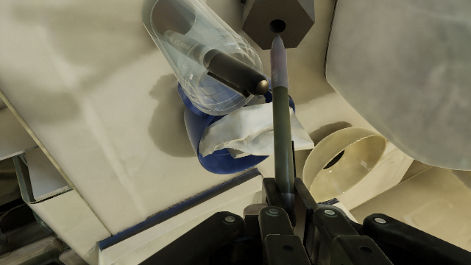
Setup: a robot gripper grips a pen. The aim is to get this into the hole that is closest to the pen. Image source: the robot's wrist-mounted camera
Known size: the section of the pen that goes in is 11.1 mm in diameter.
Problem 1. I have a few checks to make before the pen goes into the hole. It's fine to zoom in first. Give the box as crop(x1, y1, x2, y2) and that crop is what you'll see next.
crop(220, 0, 330, 110)
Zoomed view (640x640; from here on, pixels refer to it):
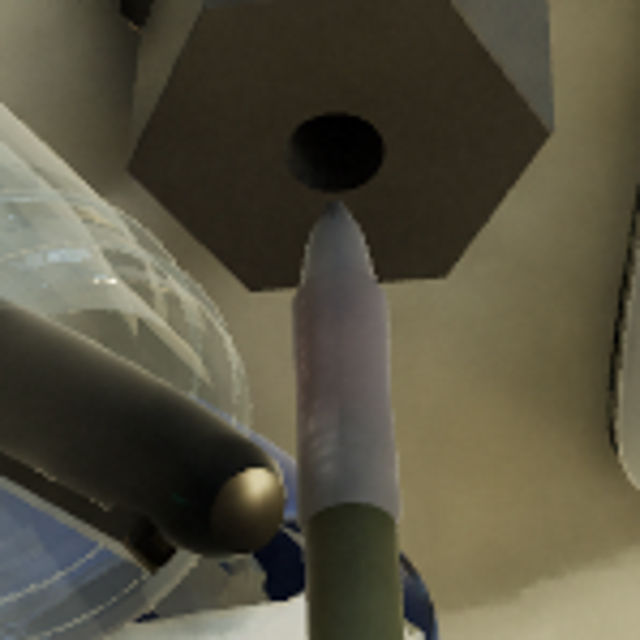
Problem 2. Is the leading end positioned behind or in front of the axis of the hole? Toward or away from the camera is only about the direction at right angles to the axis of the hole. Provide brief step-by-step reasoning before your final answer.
Leading end at [334, 207], hole at [334, 153]
Gap along the axis ≈ 17.1 mm
Pushed straight in, it lands at [337, 109]
Its miss has a component of 44.0 px toward the viewer
Scale that way ≈ 6.38 px/mm
Offset = 44.0 / 6.38 = 6.9 mm
Answer: in front
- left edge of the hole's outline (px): [284, 154]
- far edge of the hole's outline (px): [333, 192]
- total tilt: 4°
